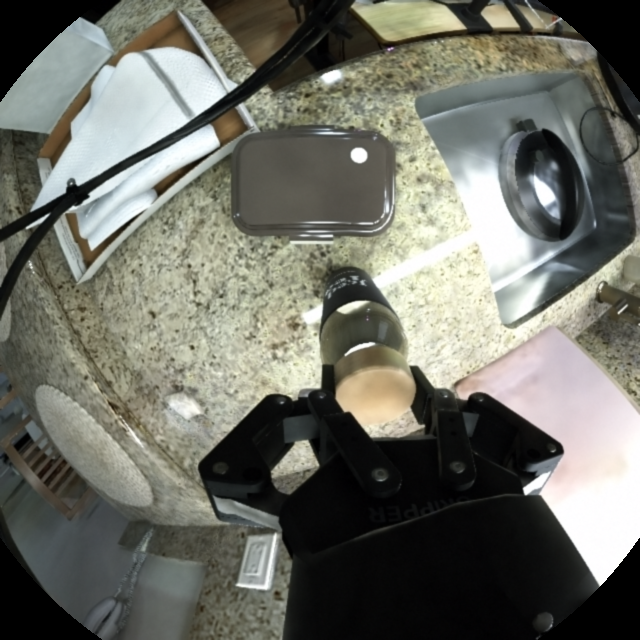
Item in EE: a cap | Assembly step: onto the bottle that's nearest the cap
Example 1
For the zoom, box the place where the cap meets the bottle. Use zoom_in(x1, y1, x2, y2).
zoom_in(310, 310, 420, 420)
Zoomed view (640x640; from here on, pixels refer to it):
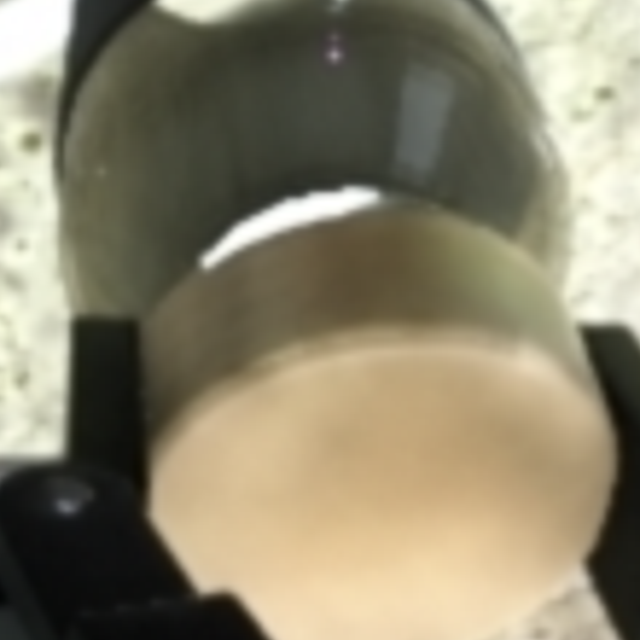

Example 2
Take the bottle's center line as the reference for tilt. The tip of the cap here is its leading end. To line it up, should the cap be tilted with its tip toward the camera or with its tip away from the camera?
Tilt it 9° with its tip away from the camera.

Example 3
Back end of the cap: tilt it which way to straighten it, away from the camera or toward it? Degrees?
Toward the camera, 9°

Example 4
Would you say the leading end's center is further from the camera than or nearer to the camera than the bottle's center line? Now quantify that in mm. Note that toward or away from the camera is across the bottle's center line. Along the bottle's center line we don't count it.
0.5 mm further
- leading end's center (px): (352, 386)
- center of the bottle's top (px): (346, 358)
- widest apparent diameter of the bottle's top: 366 px
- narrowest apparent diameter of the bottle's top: 307 px
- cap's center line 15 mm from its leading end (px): (369, 483)
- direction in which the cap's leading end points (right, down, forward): [0.03, -0.49, 0.87]
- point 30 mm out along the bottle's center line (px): (383, 521)
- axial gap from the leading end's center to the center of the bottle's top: 4.9 mm
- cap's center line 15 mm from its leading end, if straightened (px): (370, 465)
